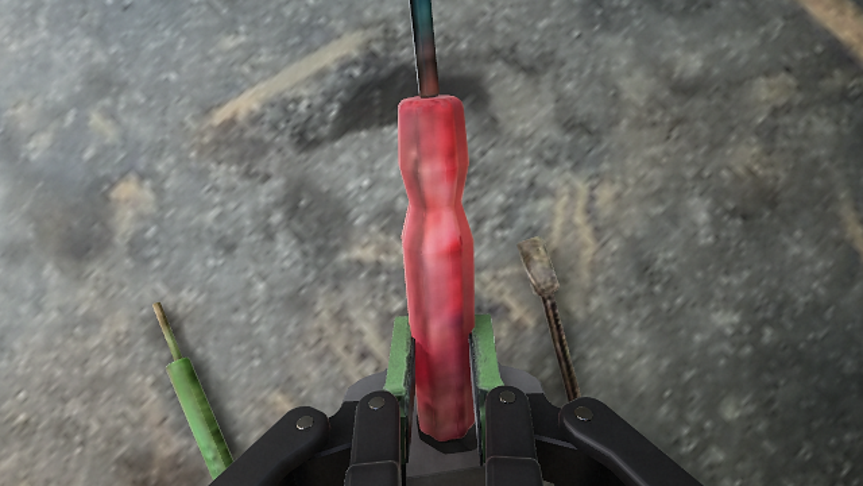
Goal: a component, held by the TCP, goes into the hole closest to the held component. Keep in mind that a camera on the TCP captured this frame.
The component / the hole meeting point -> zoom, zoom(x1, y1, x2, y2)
zoom(300, 190, 580, 470)
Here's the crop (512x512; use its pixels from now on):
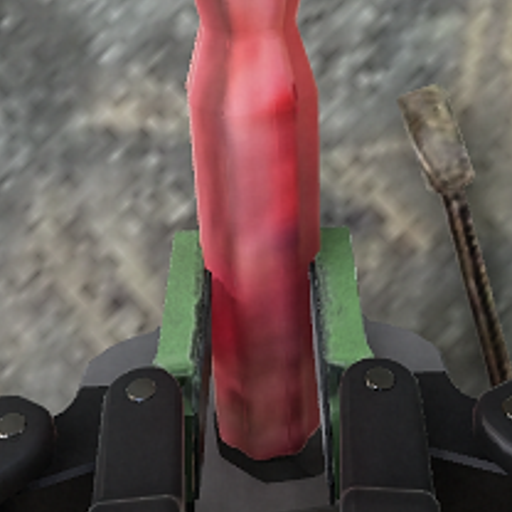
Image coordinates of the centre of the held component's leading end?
(269, 421)
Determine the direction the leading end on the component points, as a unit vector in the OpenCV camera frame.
[0.06, 0.91, 0.41]
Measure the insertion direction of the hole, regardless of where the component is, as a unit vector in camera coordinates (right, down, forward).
[0.00, 0.91, 0.42]
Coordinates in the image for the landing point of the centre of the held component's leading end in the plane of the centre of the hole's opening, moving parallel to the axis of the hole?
(269, 428)
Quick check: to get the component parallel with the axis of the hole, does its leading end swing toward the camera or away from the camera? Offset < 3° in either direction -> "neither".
neither
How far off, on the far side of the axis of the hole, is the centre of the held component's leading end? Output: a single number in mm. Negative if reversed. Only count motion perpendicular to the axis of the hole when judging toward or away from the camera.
-0.9
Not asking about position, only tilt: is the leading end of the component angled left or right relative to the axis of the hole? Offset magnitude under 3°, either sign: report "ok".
right
